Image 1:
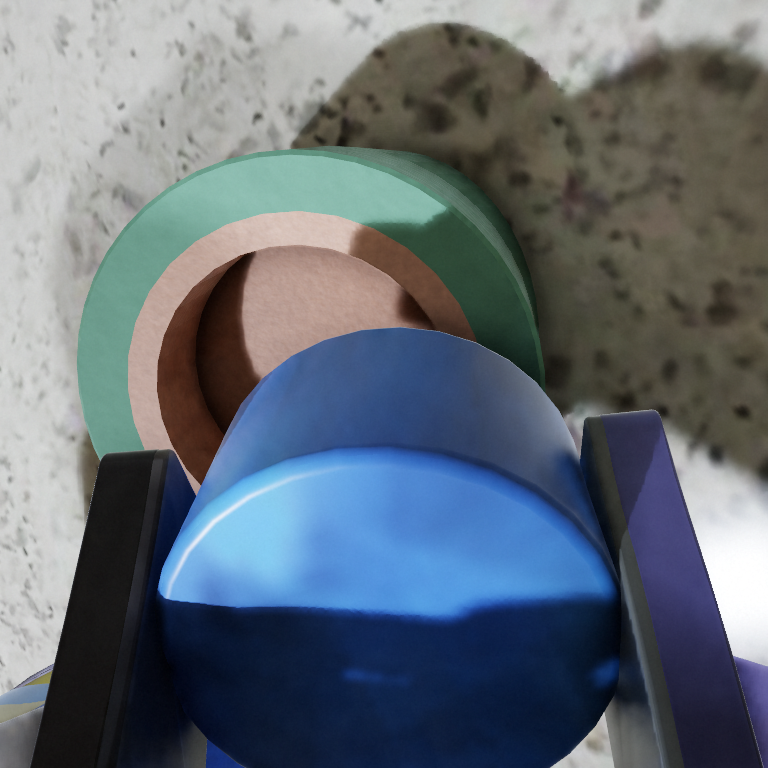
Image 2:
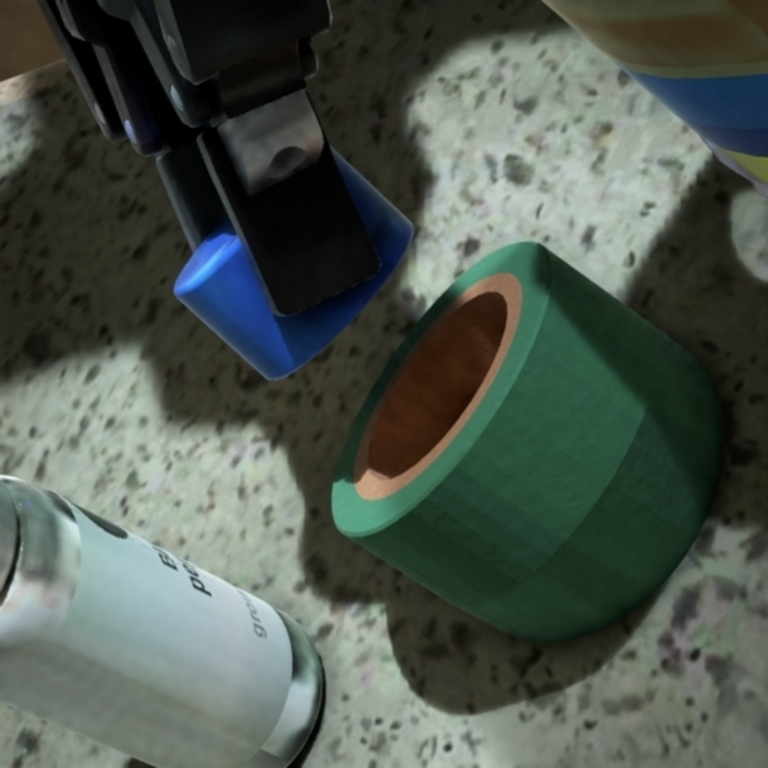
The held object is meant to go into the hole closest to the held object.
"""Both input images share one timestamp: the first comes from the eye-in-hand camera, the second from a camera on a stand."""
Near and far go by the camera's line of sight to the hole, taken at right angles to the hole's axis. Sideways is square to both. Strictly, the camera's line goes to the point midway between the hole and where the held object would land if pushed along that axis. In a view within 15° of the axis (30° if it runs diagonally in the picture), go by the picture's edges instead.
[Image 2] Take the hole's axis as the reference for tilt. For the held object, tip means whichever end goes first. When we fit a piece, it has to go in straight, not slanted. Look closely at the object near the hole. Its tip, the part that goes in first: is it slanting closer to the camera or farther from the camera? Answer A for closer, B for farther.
A
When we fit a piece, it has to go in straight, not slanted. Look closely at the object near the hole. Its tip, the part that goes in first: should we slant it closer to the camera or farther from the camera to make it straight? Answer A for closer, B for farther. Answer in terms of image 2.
B
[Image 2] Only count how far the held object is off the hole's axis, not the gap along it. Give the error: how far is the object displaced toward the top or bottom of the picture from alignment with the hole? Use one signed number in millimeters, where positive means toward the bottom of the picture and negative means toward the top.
-2.7 mm
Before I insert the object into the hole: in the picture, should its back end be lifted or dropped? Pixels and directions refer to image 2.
Dropped
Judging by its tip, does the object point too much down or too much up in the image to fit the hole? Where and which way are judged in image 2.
down
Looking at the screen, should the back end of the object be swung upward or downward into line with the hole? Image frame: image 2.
downward
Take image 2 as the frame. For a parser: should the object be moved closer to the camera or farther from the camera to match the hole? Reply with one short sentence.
It should be moved closer to the camera.
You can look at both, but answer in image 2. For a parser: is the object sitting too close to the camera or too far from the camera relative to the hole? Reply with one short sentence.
It is too far from the camera.
